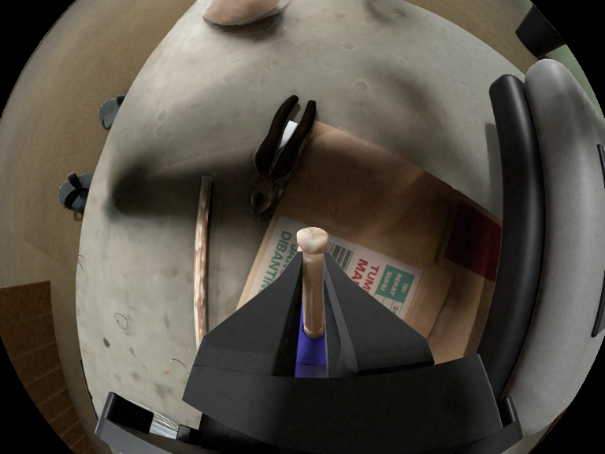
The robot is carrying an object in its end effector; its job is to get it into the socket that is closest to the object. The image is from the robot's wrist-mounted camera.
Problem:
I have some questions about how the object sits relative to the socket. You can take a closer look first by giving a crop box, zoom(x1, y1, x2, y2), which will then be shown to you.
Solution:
zoom(260, 280, 360, 380)
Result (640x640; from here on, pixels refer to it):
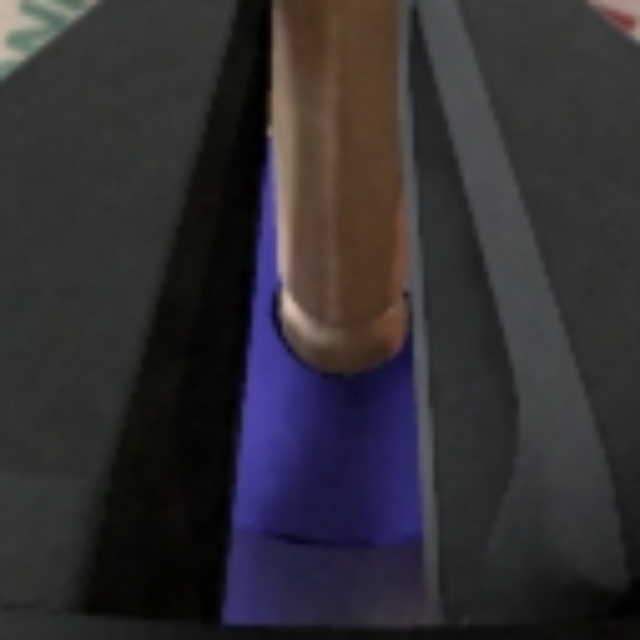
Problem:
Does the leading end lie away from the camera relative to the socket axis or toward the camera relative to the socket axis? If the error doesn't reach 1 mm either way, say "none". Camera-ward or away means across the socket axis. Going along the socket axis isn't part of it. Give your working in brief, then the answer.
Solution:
Leading end at (343, 325), socket at (337, 319)
Gap along the axis ≈ 3.0 mm
Pushed straight in, it lands at (340, 338)
Its miss has a component of 18.9 px toward the camera
Scale that way ≈ 6.97 px/mm
Offset = 18.9 / 6.97 = 2.7 mm
Answer: toward
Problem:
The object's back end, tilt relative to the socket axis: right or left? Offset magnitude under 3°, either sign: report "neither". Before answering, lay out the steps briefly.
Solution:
Leading end at (343, 325)
30 mm back along its center line: (341, 153)
If it were straight, that would be at (375, 172)
The difference has a component of 37.1 px left
At about 9.88 px/mm, that's 37.1 / 9.88 = 3.8 mm
Its back end leans asin(3.8 / 30) = 7° that way, so its leading end points right
Answer: left
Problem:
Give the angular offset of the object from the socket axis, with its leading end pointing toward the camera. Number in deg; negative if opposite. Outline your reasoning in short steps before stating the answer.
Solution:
If it were straight, the object would be seen about 32° from end-on
It's seen about 36° from end-on
Its back end leans 36 - 32 = 4° away from the camera, so its leading end points toward the camera
Answer: 4
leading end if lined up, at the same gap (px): (340, 305)
